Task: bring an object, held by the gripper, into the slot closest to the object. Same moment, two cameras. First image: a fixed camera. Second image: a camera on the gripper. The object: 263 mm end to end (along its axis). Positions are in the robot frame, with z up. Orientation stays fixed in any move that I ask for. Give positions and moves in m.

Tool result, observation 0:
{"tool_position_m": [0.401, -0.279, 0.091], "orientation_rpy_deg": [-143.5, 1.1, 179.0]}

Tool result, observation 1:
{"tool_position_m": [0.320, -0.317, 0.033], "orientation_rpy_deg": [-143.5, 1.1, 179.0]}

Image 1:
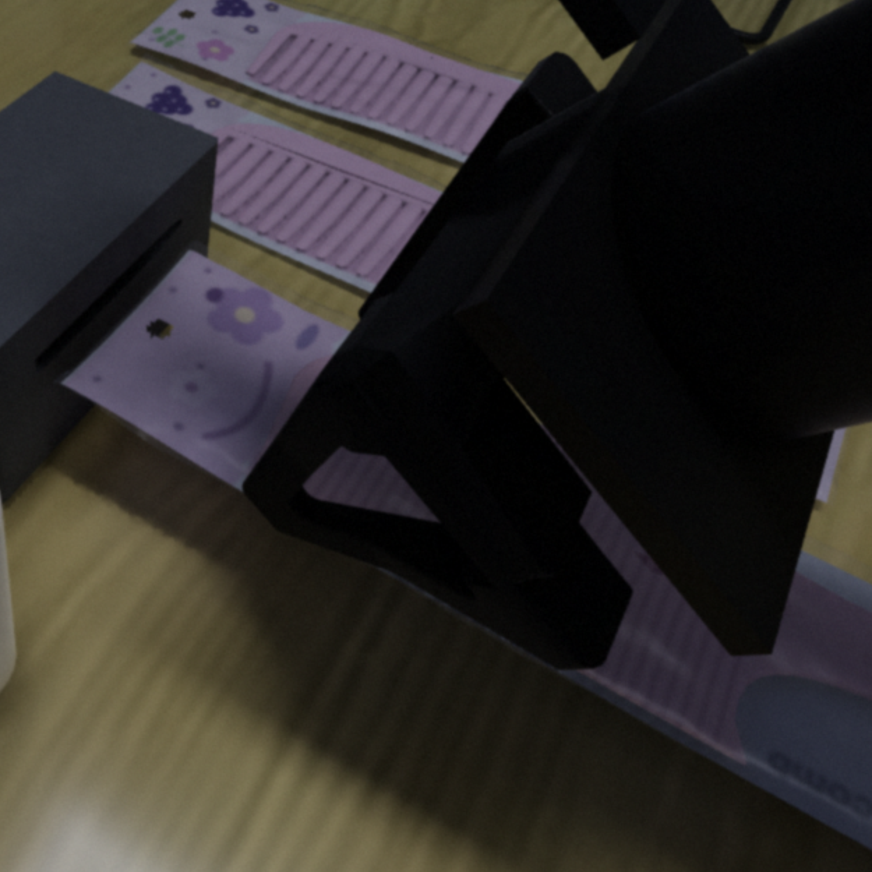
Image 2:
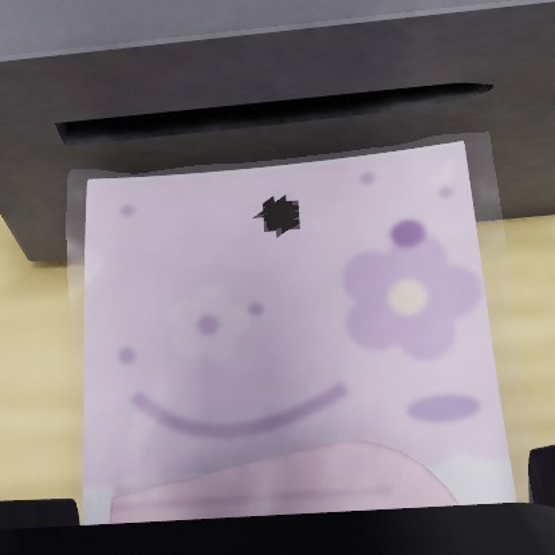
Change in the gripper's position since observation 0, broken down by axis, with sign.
[-0.081, -0.038, -0.058]

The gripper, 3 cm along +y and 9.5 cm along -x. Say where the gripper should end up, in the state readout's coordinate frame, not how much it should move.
[0.225, -0.287, 0.033]
